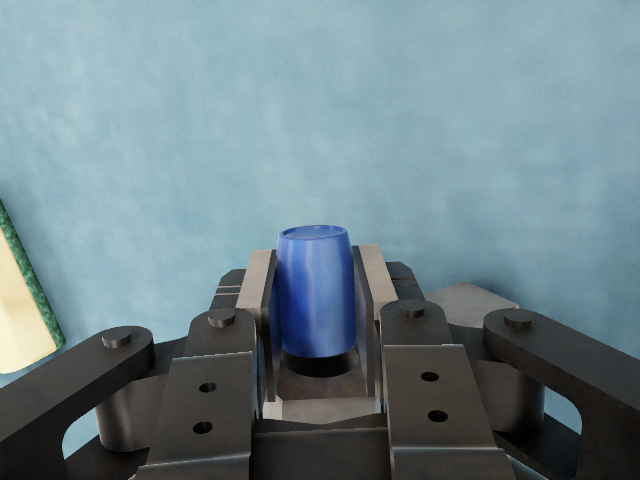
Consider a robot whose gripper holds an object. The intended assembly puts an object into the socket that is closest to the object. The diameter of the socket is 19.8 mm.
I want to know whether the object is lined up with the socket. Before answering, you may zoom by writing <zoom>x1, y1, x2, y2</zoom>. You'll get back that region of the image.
<zoom>140, 180, 390, 430</zoom>
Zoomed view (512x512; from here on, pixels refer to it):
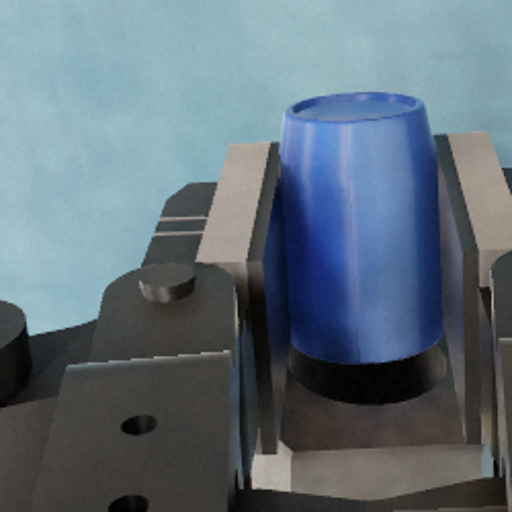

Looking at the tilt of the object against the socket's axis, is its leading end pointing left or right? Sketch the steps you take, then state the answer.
Leading end at (366, 333)
20 mm back along its center line: (358, 178)
If it were straight, that would be at (372, 185)
The difference has a component of 14.0 px left
At about 8.37 px/mm, that's 14.0 / 8.37 = 1.7 mm
Its tail end leans asin(1.7 / 20) = 5° that way, so its leading end points right
Answer: right

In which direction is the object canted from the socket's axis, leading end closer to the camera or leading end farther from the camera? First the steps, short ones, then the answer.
Leading end at (366, 333)
20 mm back along its center line: (358, 178)
If it were straight, that would be at (372, 185)
The difference has a component of 8.8 px farther from the camera
At about 3.31 px/mm, that's 8.8 / 3.31 = 2.7 mm
Its tail end leans asin(2.7 / 20) = 8° that way, so its leading end points closer to the camera
Answer: closer

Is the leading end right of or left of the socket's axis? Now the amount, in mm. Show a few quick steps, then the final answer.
Leading end at (366, 333), socket at (367, 360)
Gap along the axis ≈ 4.0 mm
Pushed straight in, it lands at (366, 361)
Its miss has a component of 1.3 px left
Scale that way ≈ 7.98 px/mm
Offset = 1.3 / 7.98 = 0.2 mm
Answer: left, 0.2 mm
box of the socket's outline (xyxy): [288, 321, 445, 405]
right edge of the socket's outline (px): (446, 363)
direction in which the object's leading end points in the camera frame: [0.05, 0.97, 0.22]
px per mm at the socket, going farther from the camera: 4.2
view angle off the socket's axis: 59 deg
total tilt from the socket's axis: 9 deg
